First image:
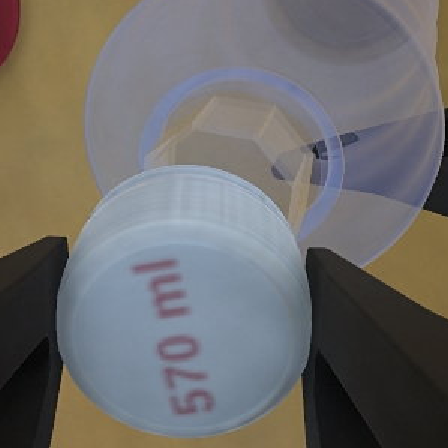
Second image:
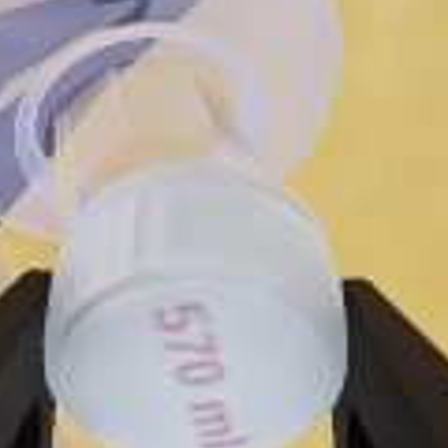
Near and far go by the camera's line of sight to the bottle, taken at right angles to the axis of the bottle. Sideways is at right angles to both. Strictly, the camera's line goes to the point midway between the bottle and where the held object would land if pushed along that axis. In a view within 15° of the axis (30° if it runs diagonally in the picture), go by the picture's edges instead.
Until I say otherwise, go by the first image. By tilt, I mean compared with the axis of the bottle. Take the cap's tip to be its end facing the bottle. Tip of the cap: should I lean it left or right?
Right.

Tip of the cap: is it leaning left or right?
Left.

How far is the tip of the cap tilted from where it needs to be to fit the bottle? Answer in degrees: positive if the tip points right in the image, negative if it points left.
-13°

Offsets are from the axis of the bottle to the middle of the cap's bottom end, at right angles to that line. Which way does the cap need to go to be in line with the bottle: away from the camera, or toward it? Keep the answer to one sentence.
It needs to go toward the camera.

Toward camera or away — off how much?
3.0 mm away from the camera.

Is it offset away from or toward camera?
Away
